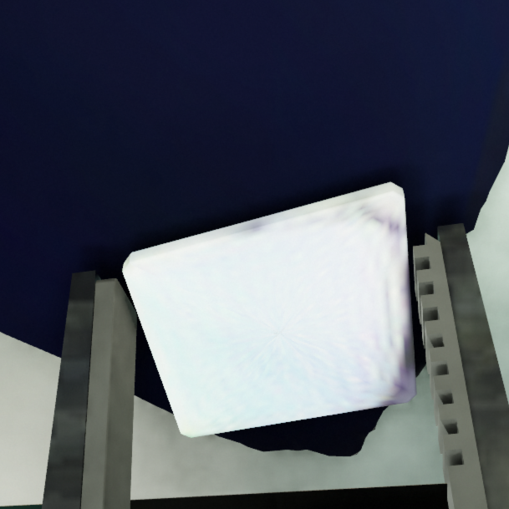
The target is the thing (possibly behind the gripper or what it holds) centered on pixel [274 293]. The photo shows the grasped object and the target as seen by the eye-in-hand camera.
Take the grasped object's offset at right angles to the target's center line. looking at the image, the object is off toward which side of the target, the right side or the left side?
the right side
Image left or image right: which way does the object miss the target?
Image right
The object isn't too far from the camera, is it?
Yes, it is.
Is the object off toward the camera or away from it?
away
